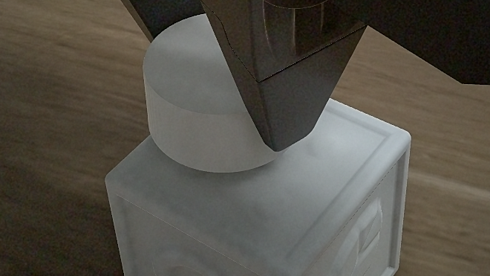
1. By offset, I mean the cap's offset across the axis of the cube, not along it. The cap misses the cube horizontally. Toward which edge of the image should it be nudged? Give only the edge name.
right

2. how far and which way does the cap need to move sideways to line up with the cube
7.4 mm right

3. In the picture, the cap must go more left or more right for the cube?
More right

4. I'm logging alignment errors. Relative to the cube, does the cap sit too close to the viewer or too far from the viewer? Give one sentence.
It sits too far from the viewer.
